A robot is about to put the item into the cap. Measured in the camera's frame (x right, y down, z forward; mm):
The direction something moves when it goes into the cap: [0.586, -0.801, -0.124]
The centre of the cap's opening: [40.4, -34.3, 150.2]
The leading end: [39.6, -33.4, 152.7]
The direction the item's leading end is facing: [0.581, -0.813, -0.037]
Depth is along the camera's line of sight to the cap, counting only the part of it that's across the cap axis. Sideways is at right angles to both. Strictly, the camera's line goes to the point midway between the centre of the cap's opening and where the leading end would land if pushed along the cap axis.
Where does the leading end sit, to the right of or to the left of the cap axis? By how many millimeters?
Left, 0.2 mm
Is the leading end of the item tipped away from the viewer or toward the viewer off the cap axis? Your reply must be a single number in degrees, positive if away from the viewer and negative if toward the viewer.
5
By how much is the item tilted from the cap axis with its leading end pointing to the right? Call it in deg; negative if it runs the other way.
-1
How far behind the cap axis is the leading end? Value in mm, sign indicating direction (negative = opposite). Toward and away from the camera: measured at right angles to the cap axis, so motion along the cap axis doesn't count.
2.3
